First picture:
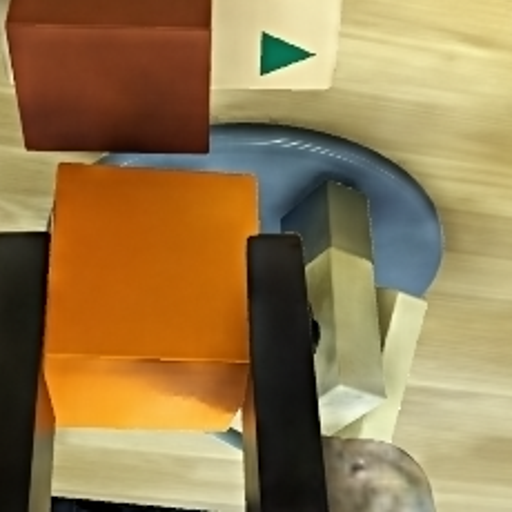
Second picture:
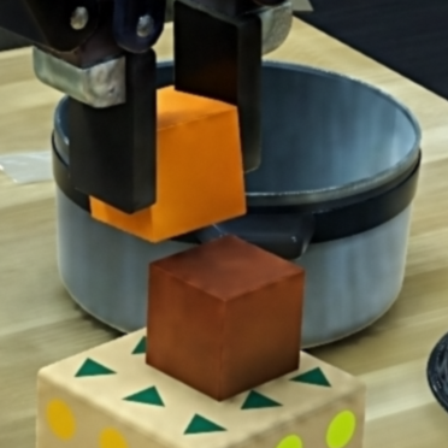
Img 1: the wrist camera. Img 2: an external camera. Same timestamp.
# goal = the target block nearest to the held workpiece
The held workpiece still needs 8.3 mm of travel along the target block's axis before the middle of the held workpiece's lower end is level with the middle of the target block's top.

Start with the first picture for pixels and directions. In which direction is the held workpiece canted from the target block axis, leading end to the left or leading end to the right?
Left
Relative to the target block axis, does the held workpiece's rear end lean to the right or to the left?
Right
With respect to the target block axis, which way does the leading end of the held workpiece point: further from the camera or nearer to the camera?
Nearer
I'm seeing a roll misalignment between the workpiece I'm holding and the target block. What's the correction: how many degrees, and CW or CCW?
8° CCW
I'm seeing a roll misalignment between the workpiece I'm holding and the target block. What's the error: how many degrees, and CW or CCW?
8° CW
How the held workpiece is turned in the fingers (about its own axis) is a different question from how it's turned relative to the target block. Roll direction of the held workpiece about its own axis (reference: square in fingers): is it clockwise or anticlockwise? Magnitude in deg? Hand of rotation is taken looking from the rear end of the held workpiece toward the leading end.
7° clockwise
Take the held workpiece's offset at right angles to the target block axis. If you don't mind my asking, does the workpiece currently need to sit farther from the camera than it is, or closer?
closer
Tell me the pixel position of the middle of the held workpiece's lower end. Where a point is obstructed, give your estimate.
(147, 213)
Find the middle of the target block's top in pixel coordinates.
(112, 95)
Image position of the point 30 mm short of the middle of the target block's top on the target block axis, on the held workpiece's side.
(91, 292)
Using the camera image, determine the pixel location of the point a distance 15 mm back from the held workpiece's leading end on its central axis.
(145, 318)
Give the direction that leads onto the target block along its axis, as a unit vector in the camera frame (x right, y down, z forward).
[0.00, -0.72, 0.69]
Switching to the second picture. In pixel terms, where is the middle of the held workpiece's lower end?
(168, 216)
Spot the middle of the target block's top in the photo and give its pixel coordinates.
(227, 265)
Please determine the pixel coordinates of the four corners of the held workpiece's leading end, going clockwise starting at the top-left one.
(90, 218), (183, 189), (247, 214), (154, 243)
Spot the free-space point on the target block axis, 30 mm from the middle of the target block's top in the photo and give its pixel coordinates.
(233, 141)
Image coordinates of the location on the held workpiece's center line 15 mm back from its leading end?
(162, 152)
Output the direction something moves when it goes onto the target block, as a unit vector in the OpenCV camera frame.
[-0.06, 0.91, 0.41]
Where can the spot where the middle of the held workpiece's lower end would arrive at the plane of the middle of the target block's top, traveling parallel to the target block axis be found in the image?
(167, 249)
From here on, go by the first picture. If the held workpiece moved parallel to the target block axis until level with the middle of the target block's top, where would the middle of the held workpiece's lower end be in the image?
(150, 165)
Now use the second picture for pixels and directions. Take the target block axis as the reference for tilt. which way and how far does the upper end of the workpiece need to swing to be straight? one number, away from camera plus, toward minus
-5°
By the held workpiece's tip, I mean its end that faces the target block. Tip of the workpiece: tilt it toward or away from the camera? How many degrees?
Away, 5°
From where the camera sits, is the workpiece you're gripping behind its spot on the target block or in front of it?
Behind
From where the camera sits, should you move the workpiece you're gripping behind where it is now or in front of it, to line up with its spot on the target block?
In front
